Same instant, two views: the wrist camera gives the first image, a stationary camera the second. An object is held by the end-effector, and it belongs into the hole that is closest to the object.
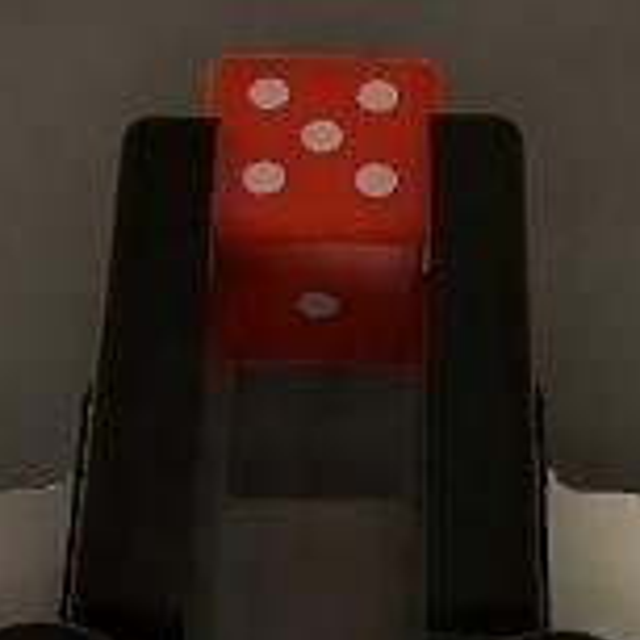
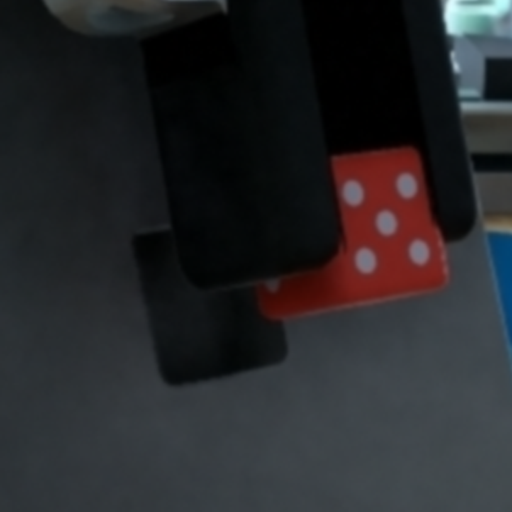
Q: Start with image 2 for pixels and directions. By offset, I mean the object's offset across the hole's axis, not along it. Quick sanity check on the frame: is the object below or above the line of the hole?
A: Above
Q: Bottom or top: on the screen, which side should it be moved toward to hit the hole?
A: bottom
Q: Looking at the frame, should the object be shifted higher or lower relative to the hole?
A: Lower
